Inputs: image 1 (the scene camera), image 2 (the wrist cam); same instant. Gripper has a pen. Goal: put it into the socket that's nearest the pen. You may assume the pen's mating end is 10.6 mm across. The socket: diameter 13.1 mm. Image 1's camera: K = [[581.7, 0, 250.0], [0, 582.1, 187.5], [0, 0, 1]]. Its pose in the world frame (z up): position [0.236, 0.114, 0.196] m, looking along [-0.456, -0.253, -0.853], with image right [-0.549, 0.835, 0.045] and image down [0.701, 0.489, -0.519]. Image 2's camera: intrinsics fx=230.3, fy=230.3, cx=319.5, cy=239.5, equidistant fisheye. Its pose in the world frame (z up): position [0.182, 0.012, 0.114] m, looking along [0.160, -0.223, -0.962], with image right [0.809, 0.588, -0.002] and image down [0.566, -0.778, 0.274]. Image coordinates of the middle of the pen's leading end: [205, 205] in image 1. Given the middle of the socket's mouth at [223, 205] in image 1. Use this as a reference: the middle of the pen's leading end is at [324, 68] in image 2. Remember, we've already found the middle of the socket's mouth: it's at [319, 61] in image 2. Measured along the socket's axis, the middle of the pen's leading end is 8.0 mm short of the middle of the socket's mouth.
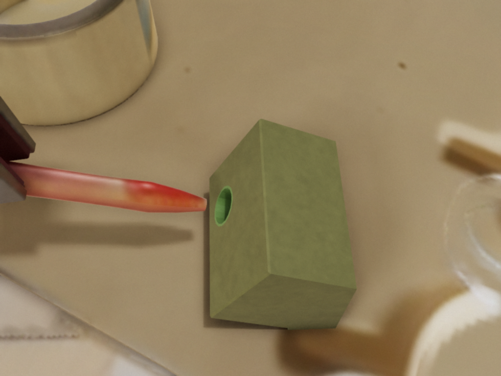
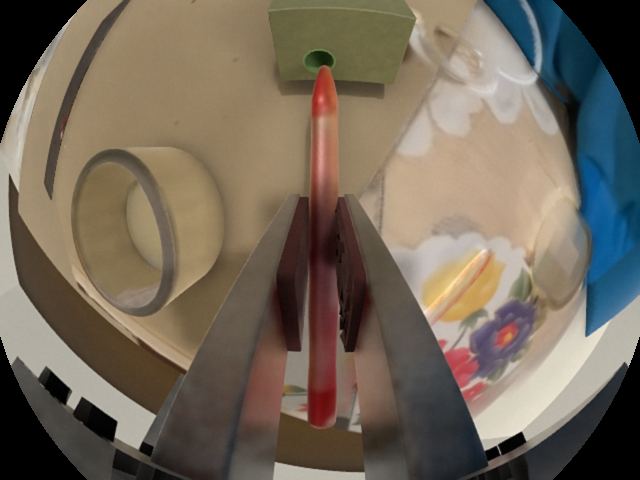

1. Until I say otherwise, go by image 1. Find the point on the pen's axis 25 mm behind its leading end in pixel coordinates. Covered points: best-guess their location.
[134, 195]
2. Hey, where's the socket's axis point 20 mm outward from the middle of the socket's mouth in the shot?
[171, 194]
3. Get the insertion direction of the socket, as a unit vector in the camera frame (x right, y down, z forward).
[0.88, 0.21, 0.42]
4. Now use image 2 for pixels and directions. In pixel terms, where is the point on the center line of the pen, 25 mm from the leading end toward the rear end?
[324, 113]
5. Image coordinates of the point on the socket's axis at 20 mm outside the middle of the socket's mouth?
[318, 88]
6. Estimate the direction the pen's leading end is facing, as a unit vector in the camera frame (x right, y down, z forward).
[0.01, -1.00, 0.02]
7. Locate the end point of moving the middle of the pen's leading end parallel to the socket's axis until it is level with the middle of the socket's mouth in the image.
[324, 58]
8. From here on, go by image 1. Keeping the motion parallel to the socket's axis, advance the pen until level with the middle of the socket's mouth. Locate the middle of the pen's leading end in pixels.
[225, 209]
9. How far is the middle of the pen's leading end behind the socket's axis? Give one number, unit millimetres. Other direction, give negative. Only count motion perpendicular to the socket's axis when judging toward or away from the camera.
-2.8
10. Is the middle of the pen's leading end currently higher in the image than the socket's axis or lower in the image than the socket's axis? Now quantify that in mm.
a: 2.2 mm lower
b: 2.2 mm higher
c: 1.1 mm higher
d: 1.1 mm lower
d
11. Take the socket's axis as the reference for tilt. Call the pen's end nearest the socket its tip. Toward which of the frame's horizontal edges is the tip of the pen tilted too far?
Toward the top edge
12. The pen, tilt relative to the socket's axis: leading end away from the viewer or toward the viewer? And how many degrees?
7° toward
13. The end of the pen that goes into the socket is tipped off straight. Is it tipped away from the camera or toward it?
toward
